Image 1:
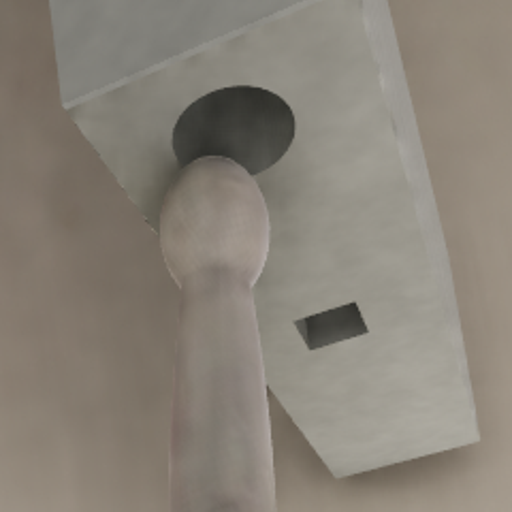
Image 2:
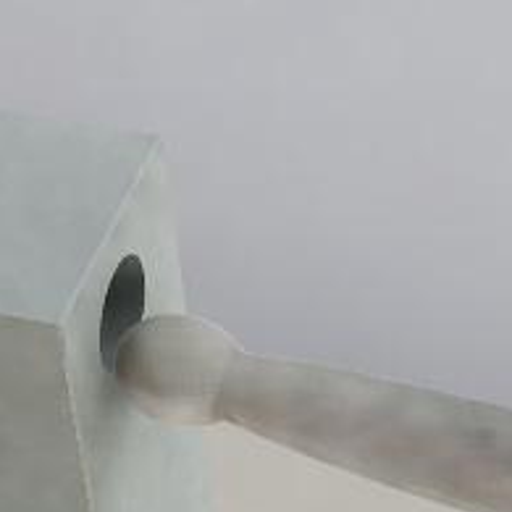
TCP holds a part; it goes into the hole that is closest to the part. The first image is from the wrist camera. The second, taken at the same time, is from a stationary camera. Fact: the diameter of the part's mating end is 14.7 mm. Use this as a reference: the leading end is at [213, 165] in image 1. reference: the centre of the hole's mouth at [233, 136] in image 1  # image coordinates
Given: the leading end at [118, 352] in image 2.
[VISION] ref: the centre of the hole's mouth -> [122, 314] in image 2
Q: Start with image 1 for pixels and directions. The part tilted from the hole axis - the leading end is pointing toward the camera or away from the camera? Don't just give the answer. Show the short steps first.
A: If it were straight, the part would be seen about 52° from end-on
It's seen about 54° from end-on
Its back end leans 54 - 52 = 2° away from the camera, so its leading end points toward the camera
Final answer: Toward
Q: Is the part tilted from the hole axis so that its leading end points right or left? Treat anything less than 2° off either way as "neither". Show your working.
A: Leading end at [213, 165]
30 mm back along its center line: [218, 379]
If it were straight, that would be at [242, 372]
The difference has a component of 24.9 px left
At about 7.57 px/mm, that's 24.9 / 7.57 = 3.3 mm
Its back end leans asin(3.3 / 30) = 6° that way, so its leading end points right
Final answer: Right
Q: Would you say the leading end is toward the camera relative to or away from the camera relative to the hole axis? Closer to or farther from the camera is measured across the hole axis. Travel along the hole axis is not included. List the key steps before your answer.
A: Image 1: leading end at [213, 165], hole at [233, 136]
Image 2: leading end at [118, 352], hole at [122, 314]
Let g be the gap along the axis, d the offset away from image 1's camera, and s the offset to the right in image 1
s ≈ -3.3 mm
In image 1 it looks 2.8 mm out along the axis: 0.77 g + 0.63 d + 0.01 s = 2.8
In image 2 it looks 5.0 mm across the axis (down is positive): 0.85 d - 0.53 s = 5.0
Solving: g = 0.5 mm, d = 3.8 mm
Final answer: Away
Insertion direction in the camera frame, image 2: [-0.92, -0.15, 0.35]
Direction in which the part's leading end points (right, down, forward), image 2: [-0.88, -0.23, 0.42]
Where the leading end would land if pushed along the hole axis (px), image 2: [114, 351]
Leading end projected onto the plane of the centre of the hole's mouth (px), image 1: [212, 161]
